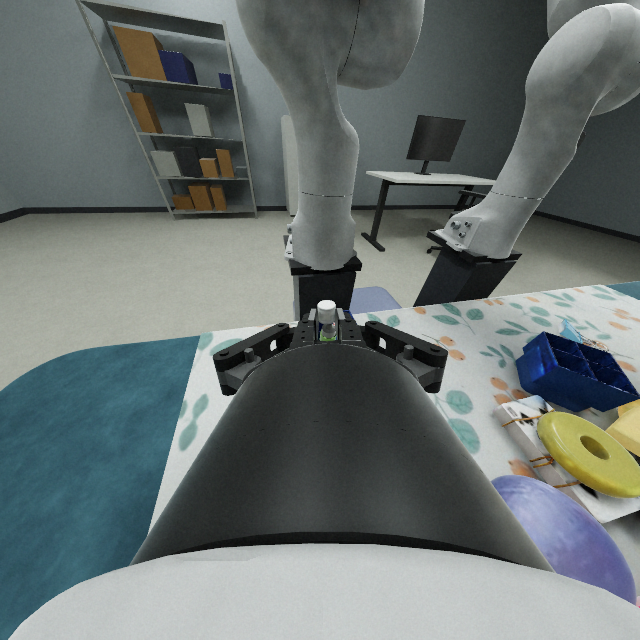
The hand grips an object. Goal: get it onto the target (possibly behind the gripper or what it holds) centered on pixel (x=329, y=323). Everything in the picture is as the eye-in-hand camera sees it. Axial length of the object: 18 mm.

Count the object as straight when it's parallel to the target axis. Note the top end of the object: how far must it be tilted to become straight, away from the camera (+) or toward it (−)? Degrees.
-8°

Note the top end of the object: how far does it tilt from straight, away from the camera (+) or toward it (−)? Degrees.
8°

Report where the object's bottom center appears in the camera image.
(326, 319)

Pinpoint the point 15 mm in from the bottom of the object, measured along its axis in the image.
(326, 307)

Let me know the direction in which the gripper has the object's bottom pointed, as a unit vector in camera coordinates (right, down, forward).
[0.04, 0.82, 0.57]

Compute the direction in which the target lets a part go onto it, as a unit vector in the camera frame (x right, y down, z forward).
[-0.05, 0.73, 0.68]

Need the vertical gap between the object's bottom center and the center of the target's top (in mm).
4.3 mm

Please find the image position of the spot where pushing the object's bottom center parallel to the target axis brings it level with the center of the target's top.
(326, 322)

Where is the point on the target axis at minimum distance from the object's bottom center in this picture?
(329, 320)

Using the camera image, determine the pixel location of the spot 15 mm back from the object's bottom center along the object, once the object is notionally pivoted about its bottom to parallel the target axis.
(327, 308)
